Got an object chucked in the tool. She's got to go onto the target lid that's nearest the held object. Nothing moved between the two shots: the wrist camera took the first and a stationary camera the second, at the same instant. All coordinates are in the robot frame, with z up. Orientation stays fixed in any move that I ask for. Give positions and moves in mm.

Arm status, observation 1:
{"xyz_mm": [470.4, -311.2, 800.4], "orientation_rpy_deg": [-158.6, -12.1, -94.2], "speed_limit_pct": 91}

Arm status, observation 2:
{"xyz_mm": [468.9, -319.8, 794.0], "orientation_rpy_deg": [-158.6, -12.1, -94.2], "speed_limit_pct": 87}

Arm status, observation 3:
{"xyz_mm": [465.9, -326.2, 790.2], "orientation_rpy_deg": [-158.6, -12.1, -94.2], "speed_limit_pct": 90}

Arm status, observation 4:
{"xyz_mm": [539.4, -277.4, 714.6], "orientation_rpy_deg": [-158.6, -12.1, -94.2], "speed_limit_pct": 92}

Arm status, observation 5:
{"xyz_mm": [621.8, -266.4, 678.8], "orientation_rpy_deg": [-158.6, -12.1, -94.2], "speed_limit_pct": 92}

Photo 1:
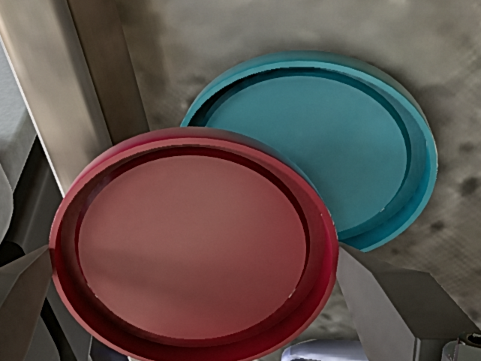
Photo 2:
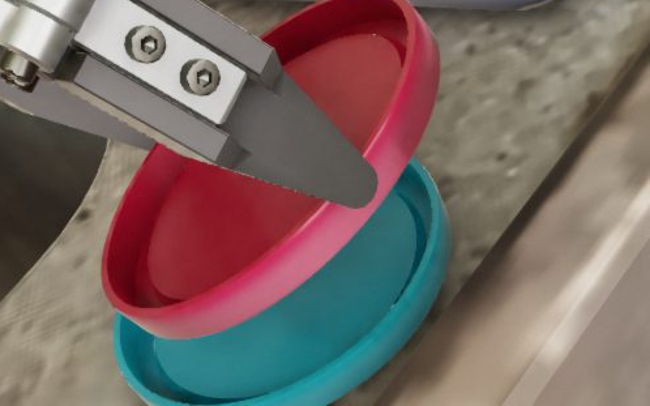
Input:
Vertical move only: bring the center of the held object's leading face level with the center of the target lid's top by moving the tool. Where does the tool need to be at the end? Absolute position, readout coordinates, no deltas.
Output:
[621.8, -266.4, 642.8]
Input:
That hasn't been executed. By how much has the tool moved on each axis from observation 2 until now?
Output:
[152.9, 53.4, -115.2]
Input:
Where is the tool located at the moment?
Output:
[621.8, -266.4, 678.8]
